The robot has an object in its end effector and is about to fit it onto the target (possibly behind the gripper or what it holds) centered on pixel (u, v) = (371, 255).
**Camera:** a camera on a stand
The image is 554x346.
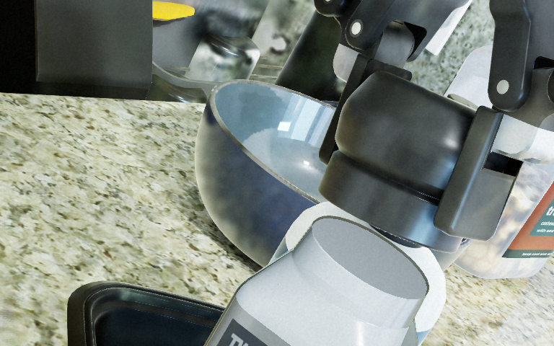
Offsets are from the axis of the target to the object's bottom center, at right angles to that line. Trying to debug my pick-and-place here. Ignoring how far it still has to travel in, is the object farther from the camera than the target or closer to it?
Farther

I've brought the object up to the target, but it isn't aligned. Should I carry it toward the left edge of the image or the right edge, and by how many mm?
The right edge, 1.9 mm

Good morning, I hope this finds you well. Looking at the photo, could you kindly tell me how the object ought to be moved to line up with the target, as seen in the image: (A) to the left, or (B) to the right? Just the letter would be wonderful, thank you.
B

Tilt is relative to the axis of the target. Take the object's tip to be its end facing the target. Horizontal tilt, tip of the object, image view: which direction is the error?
Right

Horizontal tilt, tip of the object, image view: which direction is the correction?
Left

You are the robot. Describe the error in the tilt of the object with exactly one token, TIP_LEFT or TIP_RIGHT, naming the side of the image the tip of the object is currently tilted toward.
TIP_RIGHT

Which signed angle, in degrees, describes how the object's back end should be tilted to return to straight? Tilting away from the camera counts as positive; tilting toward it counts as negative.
-12°

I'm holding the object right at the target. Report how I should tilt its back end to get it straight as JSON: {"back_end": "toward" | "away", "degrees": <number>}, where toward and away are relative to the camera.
{"back_end": "toward", "degrees": 12}
